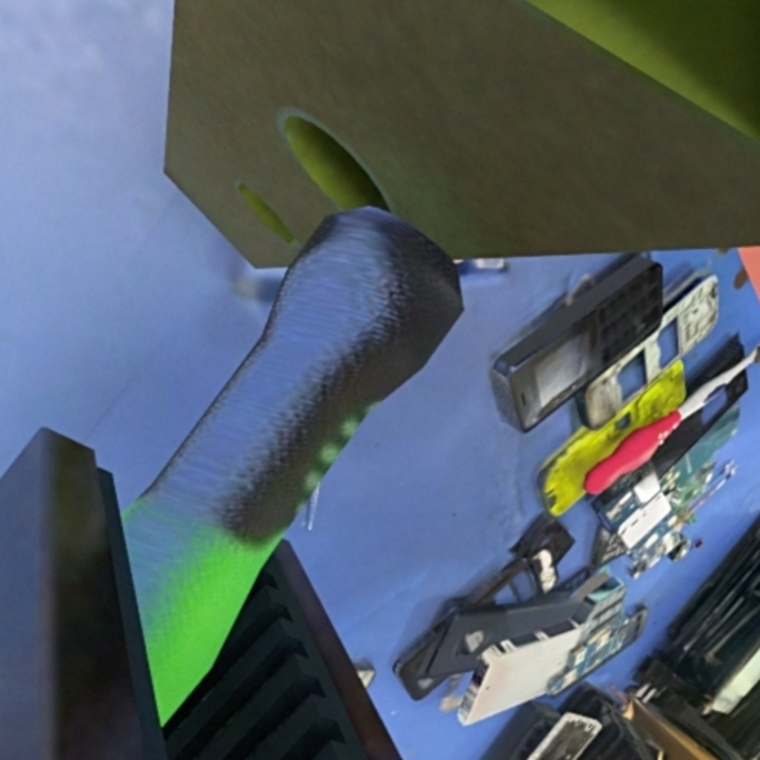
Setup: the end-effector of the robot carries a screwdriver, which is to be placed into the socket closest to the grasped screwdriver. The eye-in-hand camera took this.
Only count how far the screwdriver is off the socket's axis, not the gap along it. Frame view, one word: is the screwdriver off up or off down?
down
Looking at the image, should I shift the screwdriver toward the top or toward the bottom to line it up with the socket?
Shift it toward the top of the image.
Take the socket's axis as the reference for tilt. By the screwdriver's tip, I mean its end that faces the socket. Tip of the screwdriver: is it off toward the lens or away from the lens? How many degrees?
Toward the lens, 4°
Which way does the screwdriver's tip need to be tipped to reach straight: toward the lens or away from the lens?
Away from the lens, by 4°.
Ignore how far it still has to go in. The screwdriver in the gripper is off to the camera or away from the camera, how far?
To the camera, 14.9 mm.
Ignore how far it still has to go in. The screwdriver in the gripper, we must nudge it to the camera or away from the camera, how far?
Away from the camera, 14.9 mm.
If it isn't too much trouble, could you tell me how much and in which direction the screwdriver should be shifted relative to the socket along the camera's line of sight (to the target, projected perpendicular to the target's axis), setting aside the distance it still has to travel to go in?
14.9 mm away from the camera
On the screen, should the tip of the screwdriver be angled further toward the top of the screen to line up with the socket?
No
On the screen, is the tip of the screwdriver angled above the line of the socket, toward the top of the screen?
Yes
